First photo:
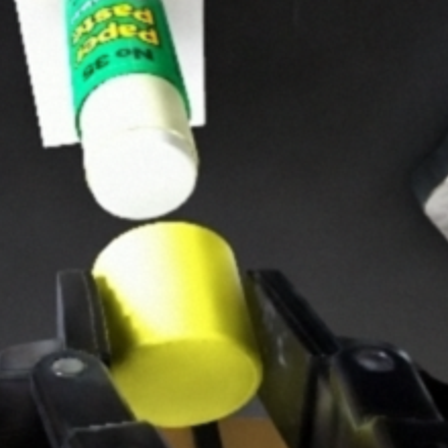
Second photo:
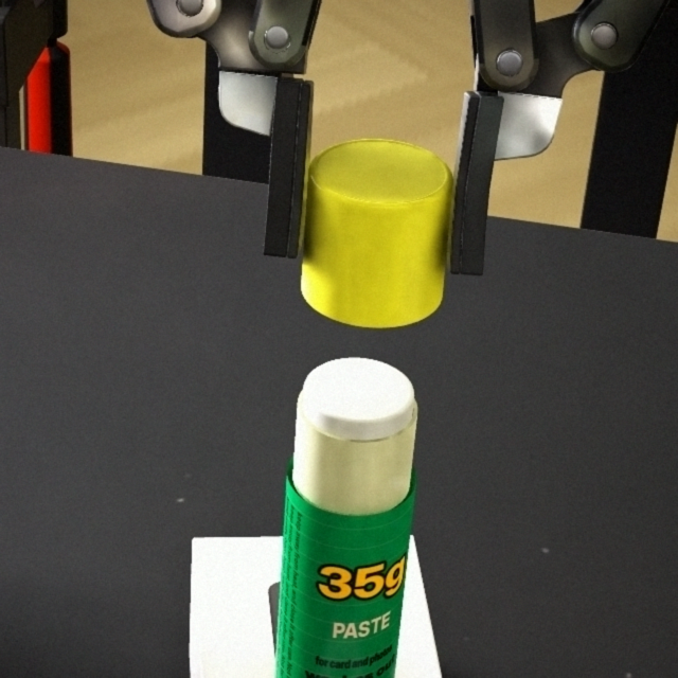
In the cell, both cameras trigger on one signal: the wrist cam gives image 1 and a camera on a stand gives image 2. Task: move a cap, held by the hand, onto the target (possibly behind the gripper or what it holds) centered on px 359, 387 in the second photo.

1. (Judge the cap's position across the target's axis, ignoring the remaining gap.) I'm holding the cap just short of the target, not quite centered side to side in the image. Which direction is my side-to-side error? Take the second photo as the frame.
Rightward.
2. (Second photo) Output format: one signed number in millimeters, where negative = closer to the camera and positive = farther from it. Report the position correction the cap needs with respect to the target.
1
